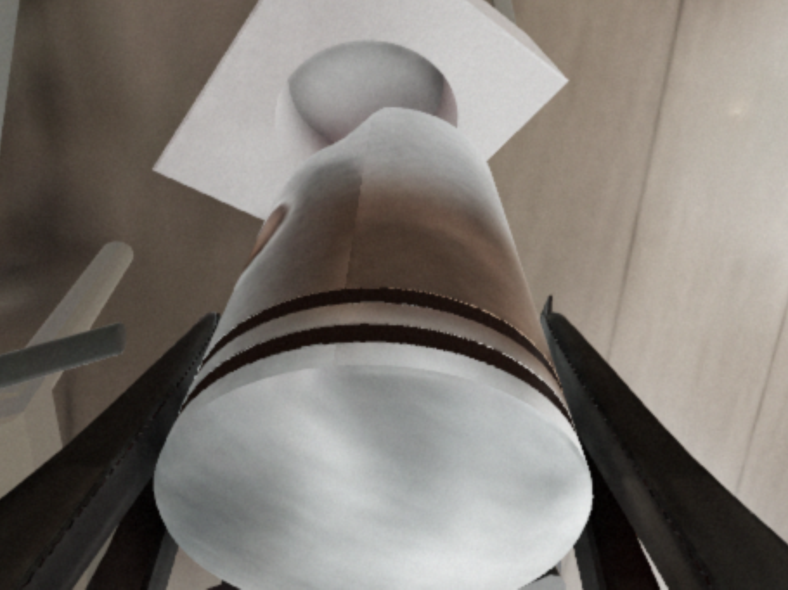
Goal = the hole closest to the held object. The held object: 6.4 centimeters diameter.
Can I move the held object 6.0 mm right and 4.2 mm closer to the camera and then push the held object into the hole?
Not yet. That move goes the wrong way. Tilt the held object's tail end 4.6° right and 6.1° farther from the camera, pivoting on its leading end. Move the held object 6.0 mm left and 4.2 mm closer to the camera. Then guide it straight in.

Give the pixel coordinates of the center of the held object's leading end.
(389, 202)

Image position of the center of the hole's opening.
(368, 125)

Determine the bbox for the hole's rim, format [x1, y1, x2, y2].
[274, 40, 457, 194]

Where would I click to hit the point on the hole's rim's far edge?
(371, 194)

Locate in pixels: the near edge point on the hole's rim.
(363, 40)

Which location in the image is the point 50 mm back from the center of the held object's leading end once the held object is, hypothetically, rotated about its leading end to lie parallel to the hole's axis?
(401, 372)

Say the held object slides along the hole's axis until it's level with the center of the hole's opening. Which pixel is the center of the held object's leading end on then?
(384, 133)

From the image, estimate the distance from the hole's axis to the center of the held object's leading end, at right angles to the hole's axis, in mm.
7.4 mm
